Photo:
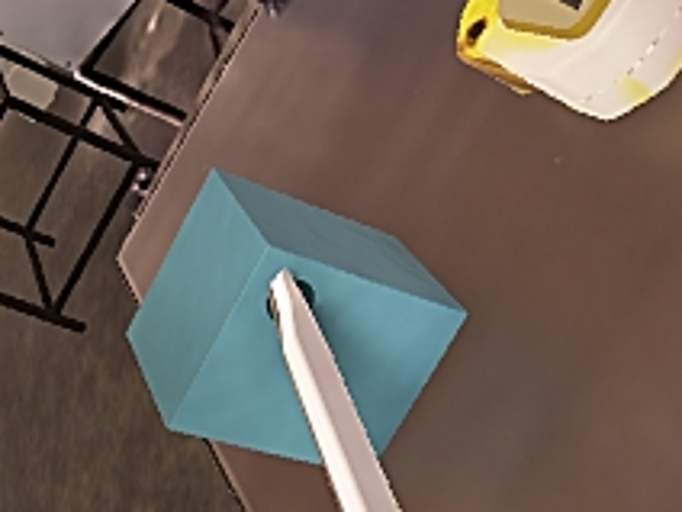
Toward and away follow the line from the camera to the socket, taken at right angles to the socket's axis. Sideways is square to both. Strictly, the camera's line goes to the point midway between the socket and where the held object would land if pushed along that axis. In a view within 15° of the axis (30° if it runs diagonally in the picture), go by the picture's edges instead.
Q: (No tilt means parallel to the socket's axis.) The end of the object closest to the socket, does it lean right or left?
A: It leans right.
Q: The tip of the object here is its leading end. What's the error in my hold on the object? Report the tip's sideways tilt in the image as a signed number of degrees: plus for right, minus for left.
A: 9°
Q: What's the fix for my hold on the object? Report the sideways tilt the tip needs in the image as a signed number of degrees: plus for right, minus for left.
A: -9°
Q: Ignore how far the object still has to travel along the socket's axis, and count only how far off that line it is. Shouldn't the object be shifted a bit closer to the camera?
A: No
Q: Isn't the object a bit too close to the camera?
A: Yes
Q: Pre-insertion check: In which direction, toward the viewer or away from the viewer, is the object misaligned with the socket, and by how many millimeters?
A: Toward the viewer, 10 mm
